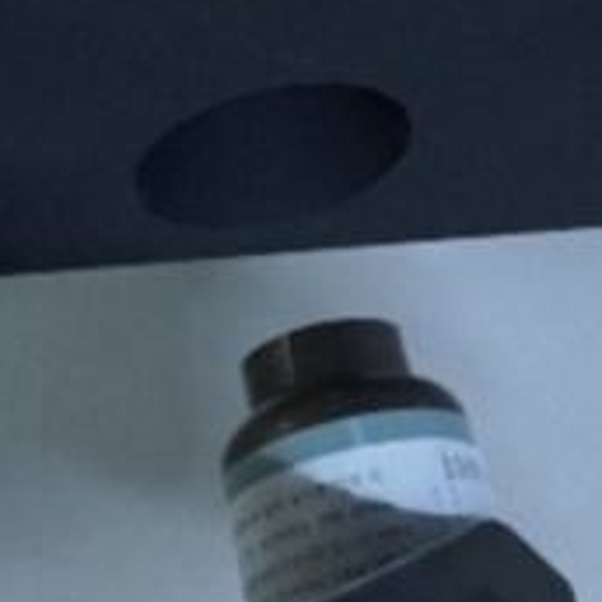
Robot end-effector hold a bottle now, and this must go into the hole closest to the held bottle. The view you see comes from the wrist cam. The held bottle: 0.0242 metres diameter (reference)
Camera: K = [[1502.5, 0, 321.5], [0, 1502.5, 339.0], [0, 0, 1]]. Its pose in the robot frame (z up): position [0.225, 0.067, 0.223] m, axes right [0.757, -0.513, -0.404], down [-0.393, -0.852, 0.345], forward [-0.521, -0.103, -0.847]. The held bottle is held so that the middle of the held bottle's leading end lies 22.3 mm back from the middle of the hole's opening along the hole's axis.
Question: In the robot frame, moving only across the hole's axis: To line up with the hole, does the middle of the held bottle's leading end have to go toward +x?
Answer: No
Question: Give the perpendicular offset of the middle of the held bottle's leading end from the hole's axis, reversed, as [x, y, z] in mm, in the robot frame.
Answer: [-1.0, -0.9, -1.4]
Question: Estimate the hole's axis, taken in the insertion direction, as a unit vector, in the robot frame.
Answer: [0.00, 0.85, -0.52]
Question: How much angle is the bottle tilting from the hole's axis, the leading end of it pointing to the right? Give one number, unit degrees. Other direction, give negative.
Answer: 0
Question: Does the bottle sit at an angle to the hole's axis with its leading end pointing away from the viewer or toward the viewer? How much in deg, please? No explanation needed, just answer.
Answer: Away, 1 degree
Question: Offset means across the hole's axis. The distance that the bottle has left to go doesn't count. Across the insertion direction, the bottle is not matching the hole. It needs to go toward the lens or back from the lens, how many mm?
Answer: Back from the lens, 2 mm.
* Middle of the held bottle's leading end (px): [321, 354]
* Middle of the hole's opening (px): [274, 161]
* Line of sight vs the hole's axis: 62 degrees
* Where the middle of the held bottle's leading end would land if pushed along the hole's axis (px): [270, 153]
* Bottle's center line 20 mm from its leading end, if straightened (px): [371, 553]
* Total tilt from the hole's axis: 1 degree
